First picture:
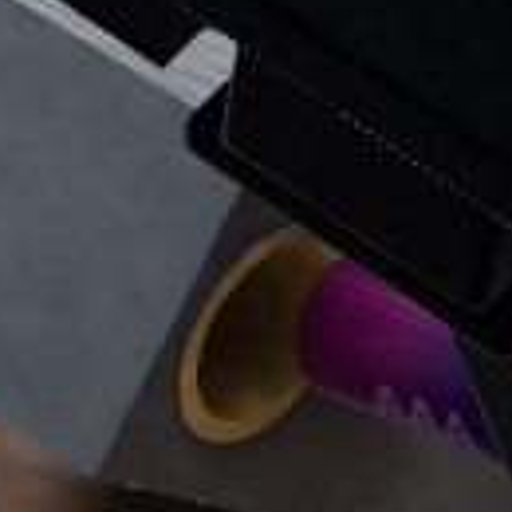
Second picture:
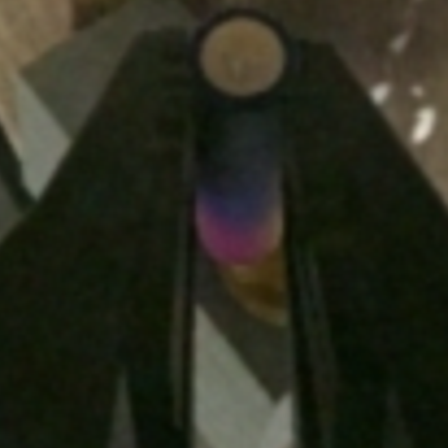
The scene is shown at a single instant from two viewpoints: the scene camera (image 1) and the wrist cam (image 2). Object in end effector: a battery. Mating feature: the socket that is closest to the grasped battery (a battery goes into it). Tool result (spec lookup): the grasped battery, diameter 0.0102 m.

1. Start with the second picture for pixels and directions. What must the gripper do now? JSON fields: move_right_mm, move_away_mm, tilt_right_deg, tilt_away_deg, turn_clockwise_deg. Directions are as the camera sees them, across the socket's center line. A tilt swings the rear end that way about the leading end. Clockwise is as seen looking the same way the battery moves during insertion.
{"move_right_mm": 6.0, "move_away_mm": -0.8, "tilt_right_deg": 3, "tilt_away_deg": 8, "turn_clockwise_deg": 0}
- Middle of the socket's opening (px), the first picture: (265, 333)
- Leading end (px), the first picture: (334, 317)
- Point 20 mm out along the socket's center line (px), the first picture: (477, 463)
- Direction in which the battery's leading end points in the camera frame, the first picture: [-0.73, -0.32, 0.60]
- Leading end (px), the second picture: (239, 223)
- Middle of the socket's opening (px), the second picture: (284, 249)
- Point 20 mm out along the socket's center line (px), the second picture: (309, 167)
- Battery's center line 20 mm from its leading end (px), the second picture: (240, 159)
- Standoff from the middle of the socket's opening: 0.9 mm
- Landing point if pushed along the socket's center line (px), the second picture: (239, 226)
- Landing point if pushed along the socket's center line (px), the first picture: (324, 311)
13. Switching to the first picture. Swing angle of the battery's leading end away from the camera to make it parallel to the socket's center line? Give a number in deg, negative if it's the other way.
-3
